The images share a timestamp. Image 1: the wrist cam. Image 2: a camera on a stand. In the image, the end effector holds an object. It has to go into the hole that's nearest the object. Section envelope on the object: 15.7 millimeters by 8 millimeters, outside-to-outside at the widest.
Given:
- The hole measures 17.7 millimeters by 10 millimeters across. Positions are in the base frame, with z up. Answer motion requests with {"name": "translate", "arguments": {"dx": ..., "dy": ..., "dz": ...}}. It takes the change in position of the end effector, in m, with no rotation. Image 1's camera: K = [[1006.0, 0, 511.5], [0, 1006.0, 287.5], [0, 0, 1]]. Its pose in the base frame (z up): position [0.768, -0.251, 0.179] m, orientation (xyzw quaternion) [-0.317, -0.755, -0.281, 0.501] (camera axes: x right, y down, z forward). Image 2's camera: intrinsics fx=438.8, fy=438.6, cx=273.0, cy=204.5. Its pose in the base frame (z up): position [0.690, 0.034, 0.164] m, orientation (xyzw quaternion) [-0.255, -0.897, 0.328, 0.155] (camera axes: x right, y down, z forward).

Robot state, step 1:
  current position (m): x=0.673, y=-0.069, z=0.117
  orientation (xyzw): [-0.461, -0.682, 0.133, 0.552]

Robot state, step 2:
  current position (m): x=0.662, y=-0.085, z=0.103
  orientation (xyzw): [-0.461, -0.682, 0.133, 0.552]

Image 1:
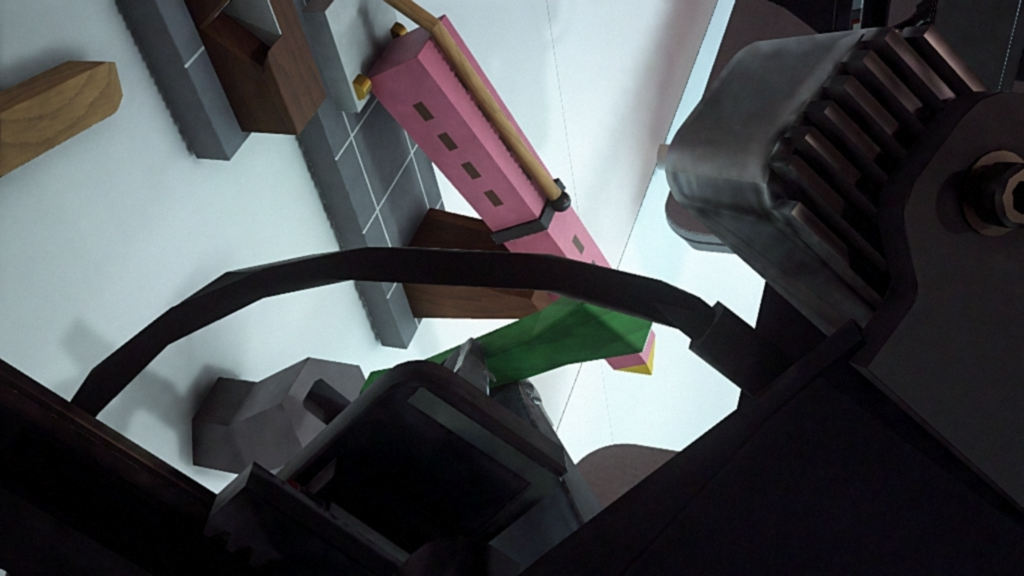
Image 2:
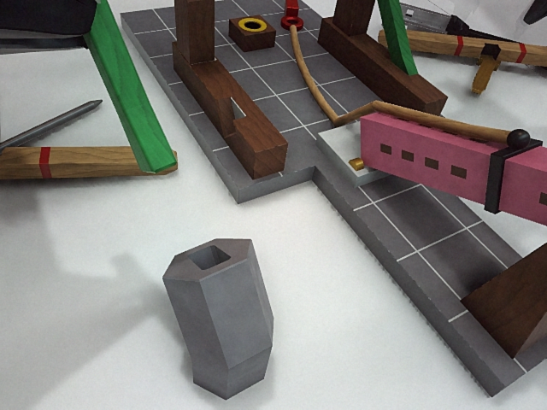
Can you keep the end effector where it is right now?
{"name": "translate", "arguments": {"dx": 0.000, "dy": 0.000, "dz": 0.000}}
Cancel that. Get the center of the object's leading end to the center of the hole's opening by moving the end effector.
{"name": "translate", "arguments": {"dx": -0.006, "dy": 0.020, "dz": -0.025}}
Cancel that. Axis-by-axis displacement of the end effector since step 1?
x=-0.011, y=-0.016, z=-0.014
